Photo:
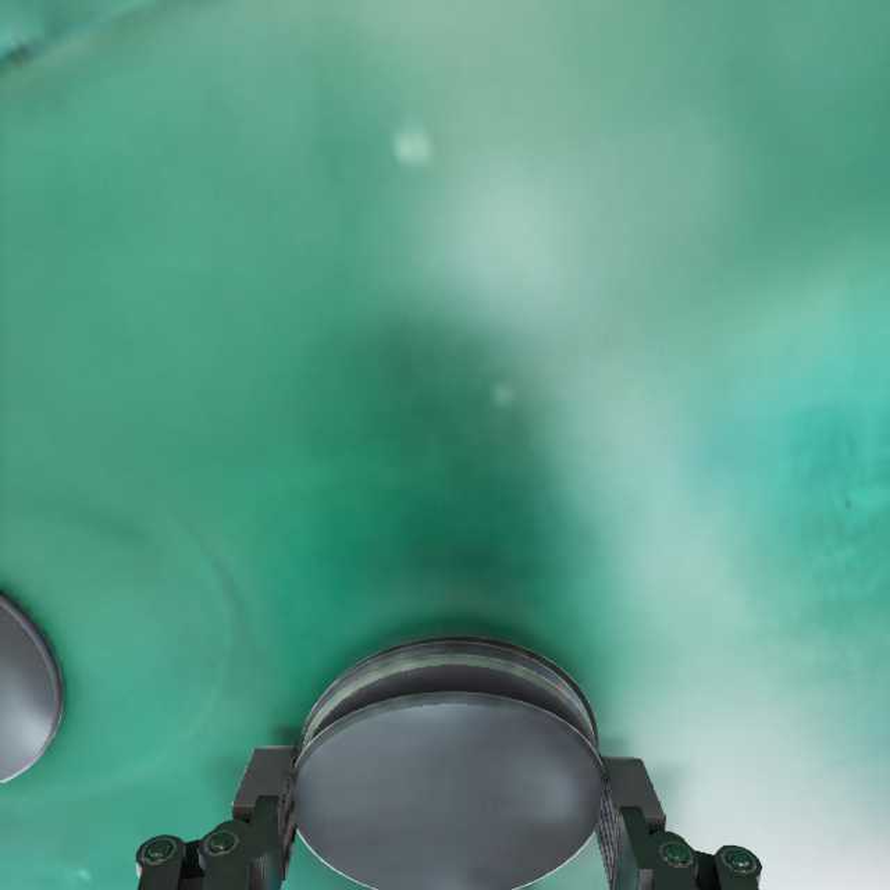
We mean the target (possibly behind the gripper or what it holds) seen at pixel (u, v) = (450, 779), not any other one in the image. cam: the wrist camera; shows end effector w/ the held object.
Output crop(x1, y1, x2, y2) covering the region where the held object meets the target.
crop(160, 380, 670, 890)
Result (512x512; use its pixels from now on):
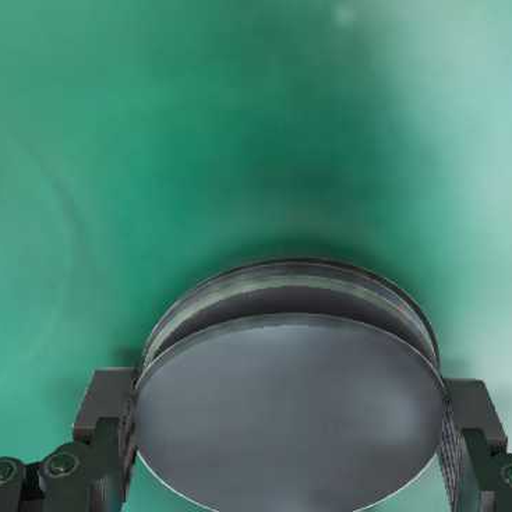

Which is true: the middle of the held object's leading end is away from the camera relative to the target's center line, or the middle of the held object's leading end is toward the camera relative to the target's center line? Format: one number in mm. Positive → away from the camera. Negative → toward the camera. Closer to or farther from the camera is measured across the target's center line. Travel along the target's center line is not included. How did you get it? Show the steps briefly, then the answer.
Leading end at [289, 419], target at [291, 401]
Gap along the axis ≈ 7.0 mm
Pushed straight on, it lands at [288, 391]
Its miss has a component of 9.7 px toward the camera
Scale that way ≈ 3.48 px/mm
Offset = 9.7 / 3.48 = 2.8 mm
Answer: -2.8

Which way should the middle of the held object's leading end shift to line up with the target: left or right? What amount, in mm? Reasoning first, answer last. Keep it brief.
Leading end at [289, 419], target at [291, 401]
Gap along the axis ≈ 7.0 mm
Pushed straight on, it lands at [288, 391]
Its miss has a component of 2.6 px left
Scale that way ≈ 4.77 px/mm
Offset = 2.6 / 4.77 = 0.5 mm
Answer: right, 0.5 mm

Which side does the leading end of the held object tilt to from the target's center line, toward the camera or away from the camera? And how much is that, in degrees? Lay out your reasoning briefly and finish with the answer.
Leading end at [289, 419]
10 mm back along its center line: [290, 466]
If it were straight, that would be at [290, 463]
The difference has a component of 3.7 px away from the camera
At about 3.65 px/mm, that's 3.7 / 3.65 = 1.0 mm
Its rear end leans asin(1.0 / 10) = 6° that way, so its leading end points toward the camera
Answer: toward, 6°
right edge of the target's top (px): [443, 396]
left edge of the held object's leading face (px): [130, 423]
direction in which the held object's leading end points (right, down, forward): [-0.02, -0.51, 0.86]
